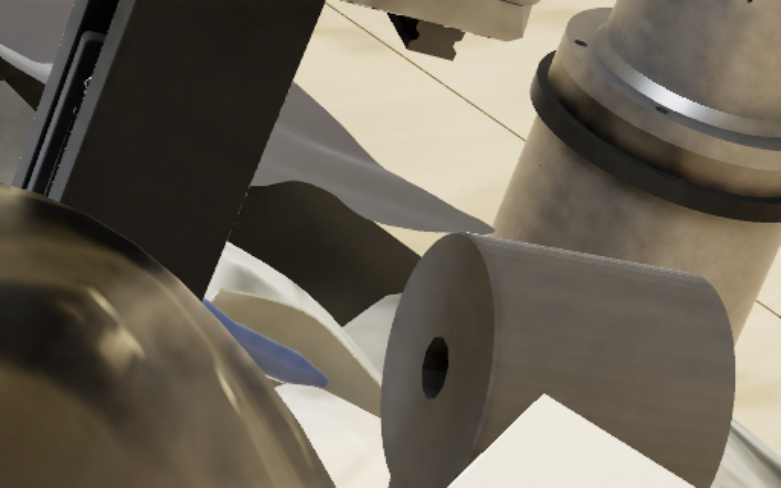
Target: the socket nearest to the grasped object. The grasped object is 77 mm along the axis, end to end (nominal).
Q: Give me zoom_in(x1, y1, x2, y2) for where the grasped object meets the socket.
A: zoom_in(180, 128, 540, 488)
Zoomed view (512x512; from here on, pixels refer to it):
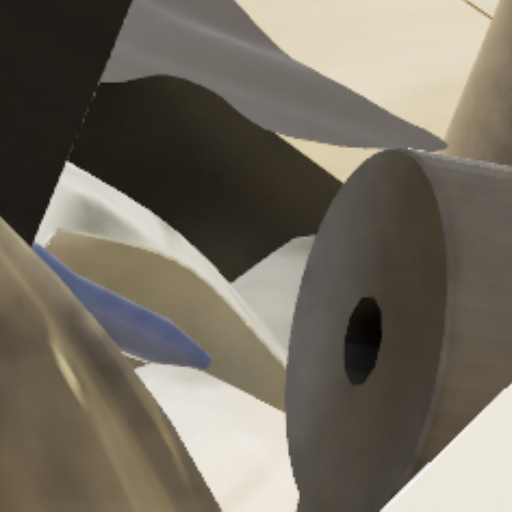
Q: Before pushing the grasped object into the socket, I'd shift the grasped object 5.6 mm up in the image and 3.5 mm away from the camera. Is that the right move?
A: No. Swing the grasped object's back end 13° down in the image and 7° away from the camera, pivoting on its leading end. Then make that move, and slide it straight in.
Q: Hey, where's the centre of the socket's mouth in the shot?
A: [362, 340]
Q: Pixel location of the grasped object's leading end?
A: [206, 362]
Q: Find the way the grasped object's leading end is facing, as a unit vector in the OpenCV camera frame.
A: [0.80, 0.38, 0.46]
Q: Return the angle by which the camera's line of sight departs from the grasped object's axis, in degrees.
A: 63°
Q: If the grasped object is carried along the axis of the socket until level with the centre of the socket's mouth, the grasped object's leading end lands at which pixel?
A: [366, 387]
